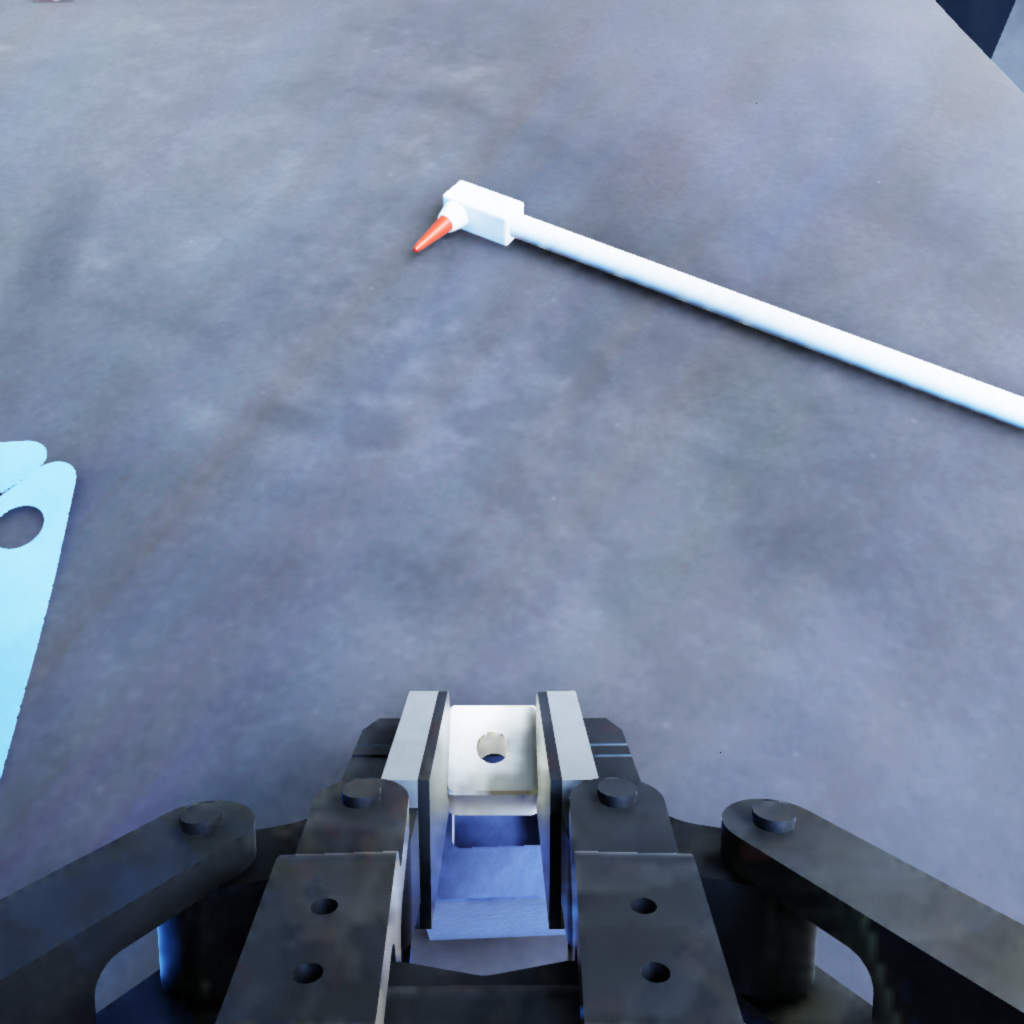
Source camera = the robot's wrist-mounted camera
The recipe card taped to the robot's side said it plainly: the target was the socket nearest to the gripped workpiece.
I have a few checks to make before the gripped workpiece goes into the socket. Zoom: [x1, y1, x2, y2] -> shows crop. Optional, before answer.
[410, 680, 650, 920]
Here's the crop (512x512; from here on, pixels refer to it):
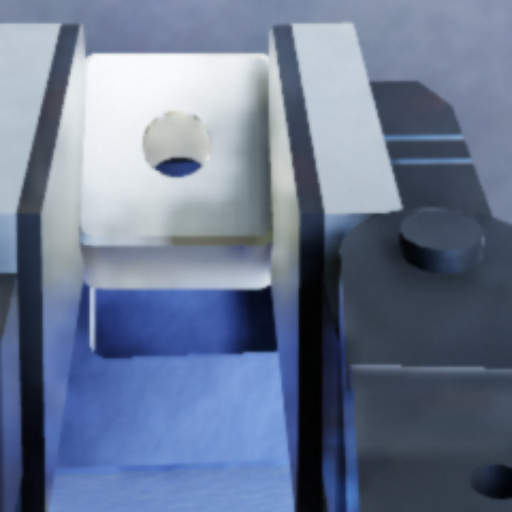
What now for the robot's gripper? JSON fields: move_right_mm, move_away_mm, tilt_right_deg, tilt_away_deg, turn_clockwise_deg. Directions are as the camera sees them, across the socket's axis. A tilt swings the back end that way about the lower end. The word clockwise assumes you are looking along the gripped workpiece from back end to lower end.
{"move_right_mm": 0.5, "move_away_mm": -2.9, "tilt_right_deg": 0, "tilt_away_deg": 1, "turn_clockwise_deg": -2}
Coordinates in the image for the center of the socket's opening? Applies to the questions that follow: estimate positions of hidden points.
(187, 255)
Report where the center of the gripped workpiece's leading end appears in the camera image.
(179, 195)
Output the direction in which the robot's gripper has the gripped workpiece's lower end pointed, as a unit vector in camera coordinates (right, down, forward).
[0.00, 0.60, 0.80]
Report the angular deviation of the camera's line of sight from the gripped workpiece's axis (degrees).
20°
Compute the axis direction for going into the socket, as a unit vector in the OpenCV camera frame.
[0.00, 0.61, 0.79]
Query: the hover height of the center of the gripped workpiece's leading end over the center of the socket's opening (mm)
6.8 mm
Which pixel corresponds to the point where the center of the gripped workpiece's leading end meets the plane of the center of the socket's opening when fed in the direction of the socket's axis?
(180, 224)
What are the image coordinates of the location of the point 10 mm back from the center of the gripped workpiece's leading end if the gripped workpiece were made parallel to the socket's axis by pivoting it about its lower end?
(177, 150)
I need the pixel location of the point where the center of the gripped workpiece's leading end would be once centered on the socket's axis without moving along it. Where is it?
(186, 228)
